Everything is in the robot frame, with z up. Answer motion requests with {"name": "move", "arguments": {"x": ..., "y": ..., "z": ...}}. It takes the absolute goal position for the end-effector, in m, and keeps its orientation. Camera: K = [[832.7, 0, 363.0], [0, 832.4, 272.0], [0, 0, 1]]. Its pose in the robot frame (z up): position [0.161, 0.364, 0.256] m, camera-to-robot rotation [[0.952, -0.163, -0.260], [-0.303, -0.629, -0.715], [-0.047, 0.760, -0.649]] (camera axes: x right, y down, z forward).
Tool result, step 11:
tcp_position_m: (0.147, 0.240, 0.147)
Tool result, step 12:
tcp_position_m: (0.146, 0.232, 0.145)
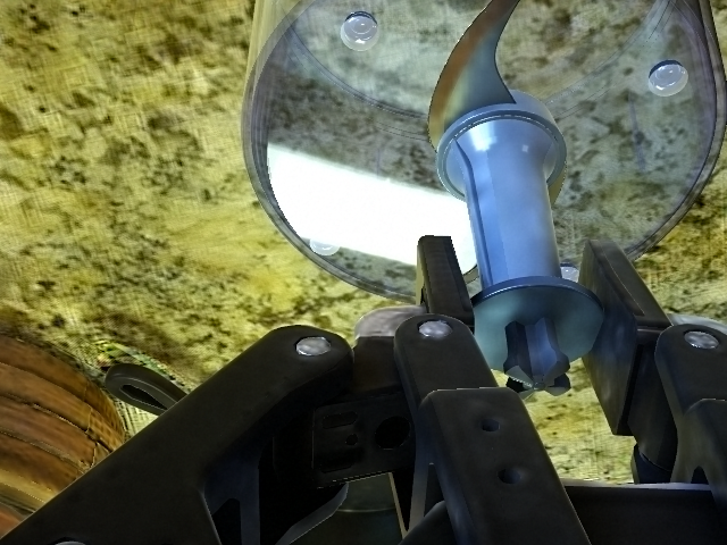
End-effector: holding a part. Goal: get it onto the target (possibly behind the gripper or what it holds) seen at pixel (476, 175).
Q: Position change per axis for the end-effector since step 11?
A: (-0.001, -0.008, -0.002)
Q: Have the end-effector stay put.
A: {"name": "move", "arguments": {"x": 0.146, "y": 0.232, "z": 0.145}}
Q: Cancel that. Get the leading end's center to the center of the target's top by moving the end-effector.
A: {"name": "move", "arguments": {"x": 0.139, "y": 0.218, "z": 0.142}}
